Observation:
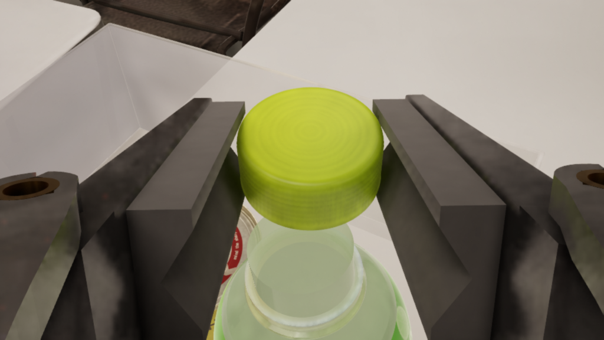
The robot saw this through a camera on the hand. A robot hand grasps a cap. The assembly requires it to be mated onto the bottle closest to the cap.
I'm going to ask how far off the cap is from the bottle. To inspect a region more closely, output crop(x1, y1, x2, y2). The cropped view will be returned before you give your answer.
crop(230, 50, 520, 340)
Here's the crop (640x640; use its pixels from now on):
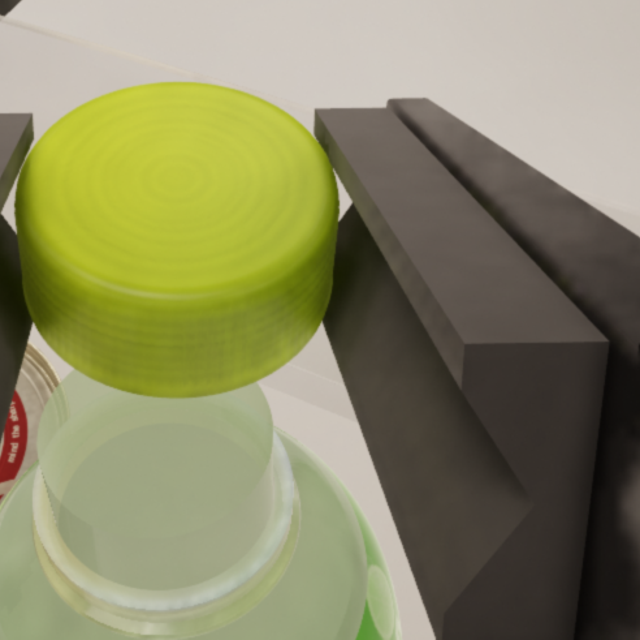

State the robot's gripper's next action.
Swing the cap's upper end 3° to the left, pivoting on its leading end. Move the cap 4.2 mm to the left and 5.8 mm nearer to the camera. Then guide it straight on.
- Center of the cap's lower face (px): (177, 272)
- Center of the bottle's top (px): (154, 431)
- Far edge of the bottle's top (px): (145, 337)
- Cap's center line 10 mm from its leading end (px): (176, 201)
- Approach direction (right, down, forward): [0.07, 0.67, 0.74]
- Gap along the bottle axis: 18.7 mm
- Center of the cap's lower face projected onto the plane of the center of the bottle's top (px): (187, 383)
